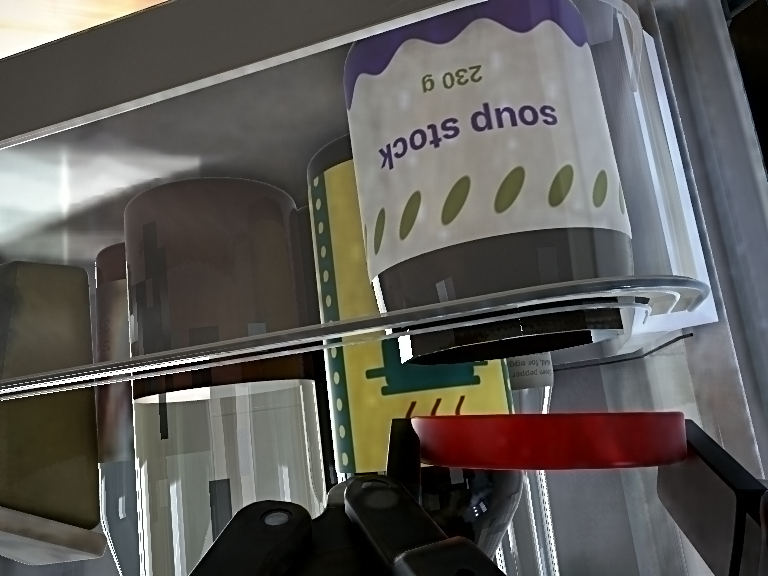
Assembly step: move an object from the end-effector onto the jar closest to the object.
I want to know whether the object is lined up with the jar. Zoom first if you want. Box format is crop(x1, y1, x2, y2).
crop(338, 130, 768, 560)
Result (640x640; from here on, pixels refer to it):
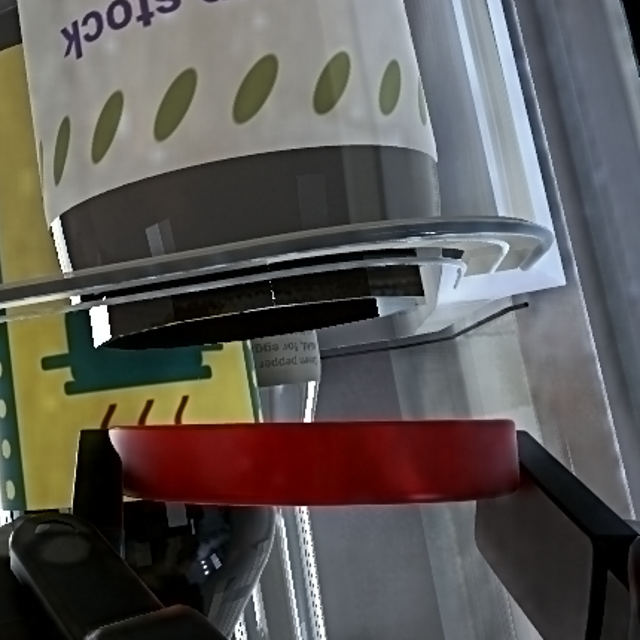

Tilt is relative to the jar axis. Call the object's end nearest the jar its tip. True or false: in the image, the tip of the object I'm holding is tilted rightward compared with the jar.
True

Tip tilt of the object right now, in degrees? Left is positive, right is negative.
-5°

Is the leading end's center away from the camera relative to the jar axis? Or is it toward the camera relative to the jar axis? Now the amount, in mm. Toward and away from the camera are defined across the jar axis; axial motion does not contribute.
Can't tell exactly from this view: somewhere between 9.0 mm toward and 3.0 mm away. A closer look or another angle would help.
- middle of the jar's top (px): (258, 327)
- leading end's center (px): (301, 422)
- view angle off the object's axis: 90°
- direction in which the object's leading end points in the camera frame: [-0.02, -0.98, 0.20]
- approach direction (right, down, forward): [-0.11, -0.97, 0.21]
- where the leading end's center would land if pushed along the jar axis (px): (285, 321)
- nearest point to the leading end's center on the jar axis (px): (273, 425)
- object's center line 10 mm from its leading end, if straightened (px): (311, 484)
